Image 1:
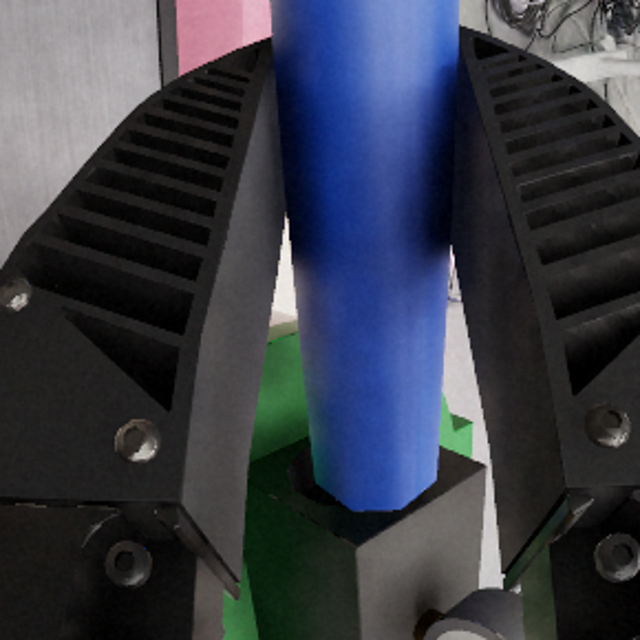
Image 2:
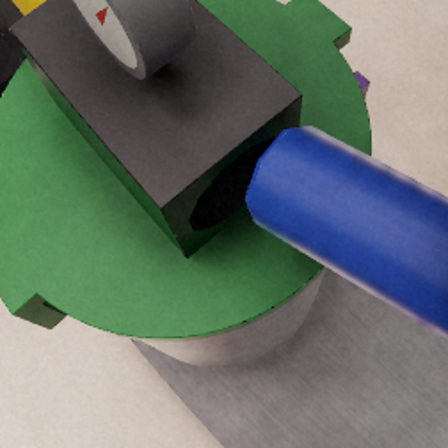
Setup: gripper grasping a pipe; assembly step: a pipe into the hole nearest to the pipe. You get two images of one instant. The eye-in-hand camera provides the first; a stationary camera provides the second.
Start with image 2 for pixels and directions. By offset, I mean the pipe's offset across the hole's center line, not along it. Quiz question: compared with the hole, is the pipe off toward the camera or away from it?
Toward it
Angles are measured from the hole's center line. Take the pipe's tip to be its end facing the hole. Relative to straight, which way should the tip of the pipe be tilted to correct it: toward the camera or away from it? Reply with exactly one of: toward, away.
toward
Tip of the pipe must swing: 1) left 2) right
2
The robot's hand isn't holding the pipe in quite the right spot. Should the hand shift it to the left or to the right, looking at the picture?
It should shift it to the left.
